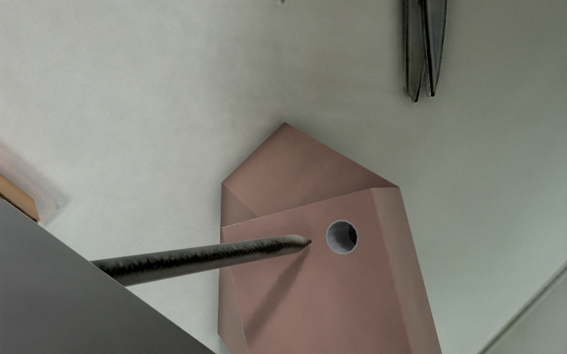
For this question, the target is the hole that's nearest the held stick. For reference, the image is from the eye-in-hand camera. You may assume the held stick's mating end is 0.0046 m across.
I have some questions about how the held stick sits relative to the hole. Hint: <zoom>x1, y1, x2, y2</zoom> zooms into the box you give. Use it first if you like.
<zoom>220, 180, 360, 320</zoom>
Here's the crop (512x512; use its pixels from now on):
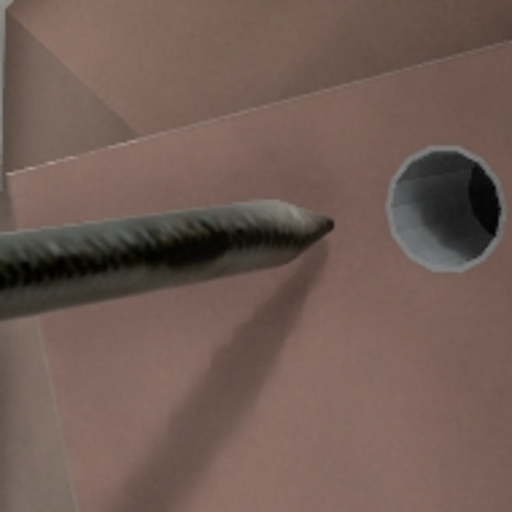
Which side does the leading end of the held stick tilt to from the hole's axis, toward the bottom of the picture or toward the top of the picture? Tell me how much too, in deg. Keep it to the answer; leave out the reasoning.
down, 1 degree
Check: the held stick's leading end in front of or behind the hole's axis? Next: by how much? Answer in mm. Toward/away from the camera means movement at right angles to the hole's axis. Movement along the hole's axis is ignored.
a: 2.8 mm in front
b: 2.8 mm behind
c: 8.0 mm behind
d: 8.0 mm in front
c
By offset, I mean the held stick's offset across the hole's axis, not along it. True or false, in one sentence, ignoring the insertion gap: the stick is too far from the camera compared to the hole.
True, it is too far from the camera.
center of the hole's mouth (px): (445, 208)
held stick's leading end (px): (328, 224)
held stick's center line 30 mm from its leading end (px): (96, 262)
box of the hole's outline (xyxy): [391, 151, 500, 266]
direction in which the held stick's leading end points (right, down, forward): [0.48, 0.03, 0.88]
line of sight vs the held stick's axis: 26 degrees
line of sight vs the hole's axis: 23 degrees
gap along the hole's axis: 2.0 mm
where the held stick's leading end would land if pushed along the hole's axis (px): (340, 221)
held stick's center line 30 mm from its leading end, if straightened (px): (97, 274)
